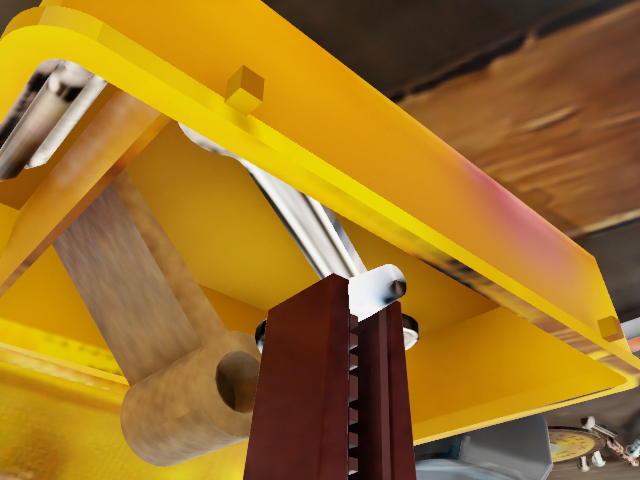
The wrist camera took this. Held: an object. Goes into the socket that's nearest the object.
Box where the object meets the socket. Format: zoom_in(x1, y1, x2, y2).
zoom_in(190, 260, 390, 460)
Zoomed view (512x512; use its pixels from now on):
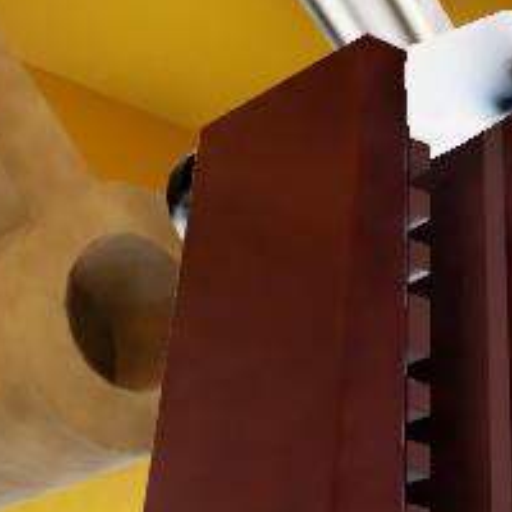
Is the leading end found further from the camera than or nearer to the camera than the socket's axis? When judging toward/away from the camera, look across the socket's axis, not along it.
Further
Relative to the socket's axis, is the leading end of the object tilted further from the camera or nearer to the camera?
Further
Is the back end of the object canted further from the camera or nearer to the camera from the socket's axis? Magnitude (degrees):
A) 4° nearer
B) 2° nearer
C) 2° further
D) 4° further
A
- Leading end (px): (211, 203)
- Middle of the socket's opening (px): (133, 310)
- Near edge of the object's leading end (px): (171, 222)
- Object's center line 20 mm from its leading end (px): (356, 133)
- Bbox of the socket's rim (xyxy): [64, 231, 198, 393]
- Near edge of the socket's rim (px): (73, 341)
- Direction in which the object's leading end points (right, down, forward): [-0.63, 0.39, 0.67]
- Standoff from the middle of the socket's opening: 12 mm
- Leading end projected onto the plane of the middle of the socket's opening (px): (134, 243)
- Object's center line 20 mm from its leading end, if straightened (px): (365, 125)
